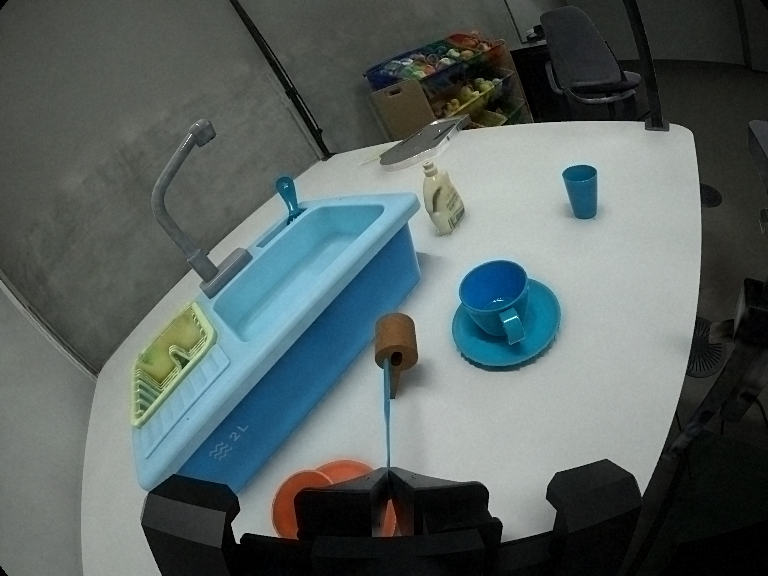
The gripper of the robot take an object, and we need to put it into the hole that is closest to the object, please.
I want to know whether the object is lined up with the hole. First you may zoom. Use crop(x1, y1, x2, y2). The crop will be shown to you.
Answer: crop(340, 330, 440, 430)
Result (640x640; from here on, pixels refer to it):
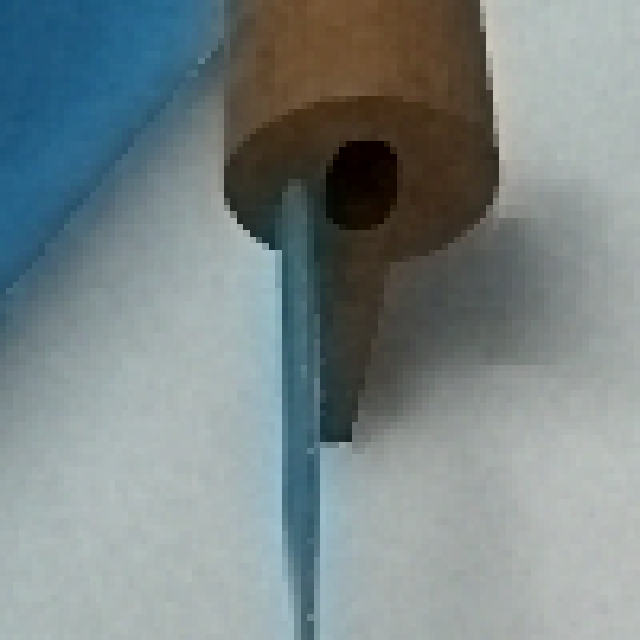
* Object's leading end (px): [294, 190]
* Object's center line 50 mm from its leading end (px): [302, 575]
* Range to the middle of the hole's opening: 24.4 cm
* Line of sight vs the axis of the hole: 51°
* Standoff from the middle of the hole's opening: 2 mm
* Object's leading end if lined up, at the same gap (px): [362, 197]
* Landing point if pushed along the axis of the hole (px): [294, 179]
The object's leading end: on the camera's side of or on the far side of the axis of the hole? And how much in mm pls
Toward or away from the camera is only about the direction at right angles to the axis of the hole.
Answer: Camera's side, 2 mm
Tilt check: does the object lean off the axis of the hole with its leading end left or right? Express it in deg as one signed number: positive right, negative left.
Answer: 0
